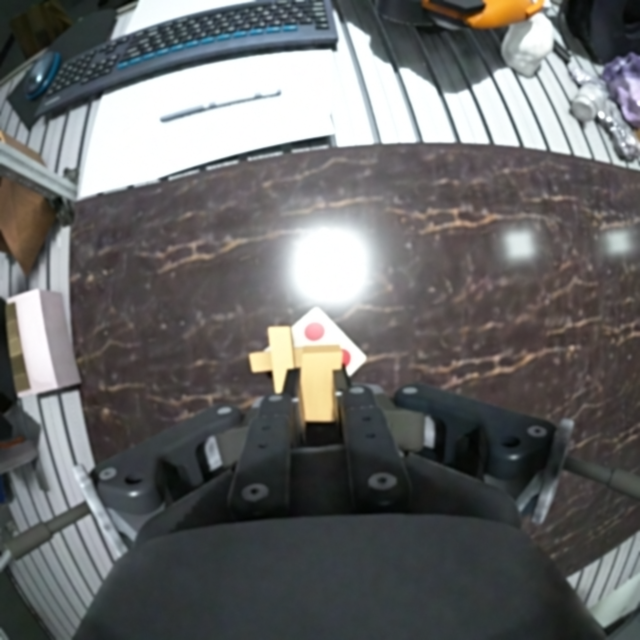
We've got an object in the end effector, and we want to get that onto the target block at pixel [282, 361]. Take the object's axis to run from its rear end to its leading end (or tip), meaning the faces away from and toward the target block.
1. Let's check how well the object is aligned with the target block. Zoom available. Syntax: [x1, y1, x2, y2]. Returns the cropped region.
[220, 300, 400, 480]
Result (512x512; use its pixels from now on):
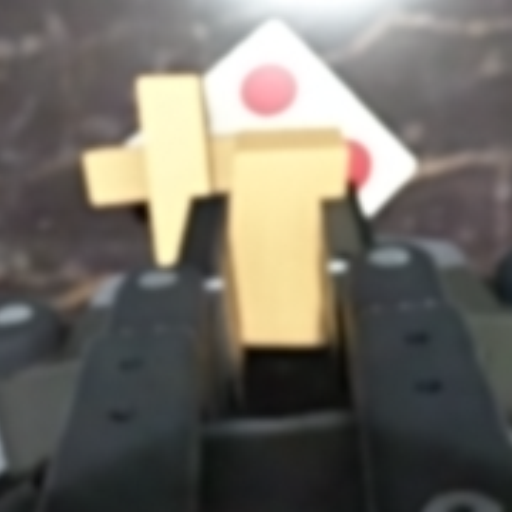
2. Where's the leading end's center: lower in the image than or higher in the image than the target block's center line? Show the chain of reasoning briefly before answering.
Leading end at (283, 217), target block at (177, 174)
Gap along the axis ≈ 31.1 mm
Pushed straight on, it lands at (285, 195)
Its miss has a component of 20.4 px toward the bottom of the picture
Scale that way ≈ 4.67 px/mm
Offset = 20.4 / 4.67 = 4.4 mm
Answer: lower
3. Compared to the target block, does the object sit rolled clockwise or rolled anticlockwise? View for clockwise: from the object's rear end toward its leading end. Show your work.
Across its leading end, its midline runs from (233, 213) to (334, 220)
Matched to the target block, that would run from (233, 222) to (334, 212)
So it's rolled about 10° clockwise
Answer: clockwise
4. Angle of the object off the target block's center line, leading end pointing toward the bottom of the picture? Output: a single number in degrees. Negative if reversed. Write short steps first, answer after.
Leading end at (283, 217)
10 mm back along its center line: (283, 240)
If it were straight, that would be at (283, 226)
The difference has a component of 13.9 px toward the bottom of the picture
At about 5.84 px/mm, that's 13.9 / 5.84 = 2.4 mm
Its rear end leans asin(2.4 / 10) = 14° that way, so its leading end points toward the top of the picture
Answer: -14
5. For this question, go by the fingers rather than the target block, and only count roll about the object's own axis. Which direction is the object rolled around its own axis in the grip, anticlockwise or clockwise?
clockwise
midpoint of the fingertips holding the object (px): (278, 239)
